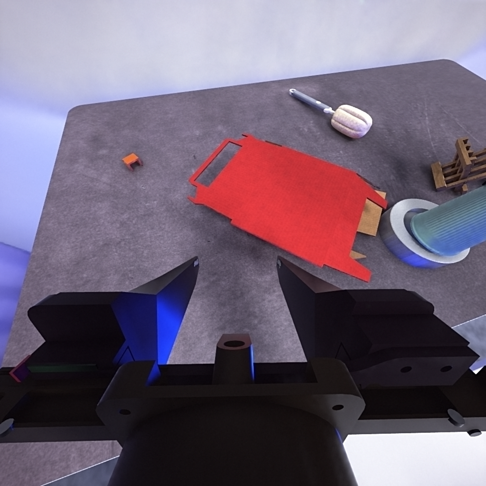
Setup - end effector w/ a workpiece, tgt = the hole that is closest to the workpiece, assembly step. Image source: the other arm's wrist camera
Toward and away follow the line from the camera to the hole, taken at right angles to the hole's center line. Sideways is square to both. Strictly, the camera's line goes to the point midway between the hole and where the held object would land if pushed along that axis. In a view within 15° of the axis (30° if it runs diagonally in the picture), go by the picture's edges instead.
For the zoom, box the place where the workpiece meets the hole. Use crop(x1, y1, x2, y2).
crop(336, 150, 486, 300)
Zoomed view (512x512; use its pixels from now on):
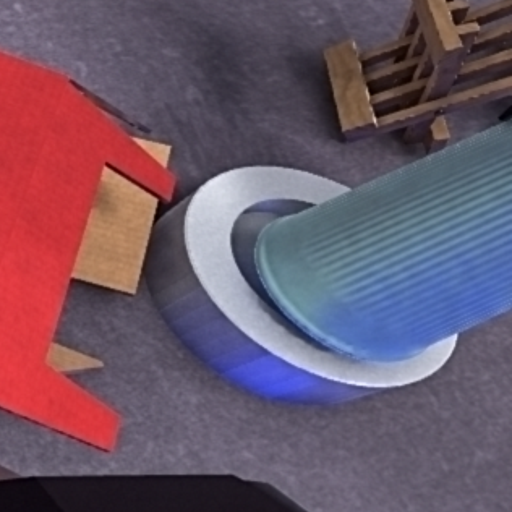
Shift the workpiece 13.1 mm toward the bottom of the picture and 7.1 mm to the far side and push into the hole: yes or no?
No. That move goes the wrong way. Tilt the workpiece's tail end 3.7° to the near side, pivoting on its leading end. Move the workpiece 13.1 mm toward the top of the picture and 7.1 mm to the far side. Then guide it straight in.
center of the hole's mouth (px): [317, 266]
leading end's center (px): [338, 286]
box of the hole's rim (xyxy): [230, 198, 408, 341]
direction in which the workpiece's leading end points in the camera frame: [-0.07, 0.44, 0.90]
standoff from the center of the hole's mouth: 5.2 mm
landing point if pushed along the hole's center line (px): [328, 290]
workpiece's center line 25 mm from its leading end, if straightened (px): [393, 261]
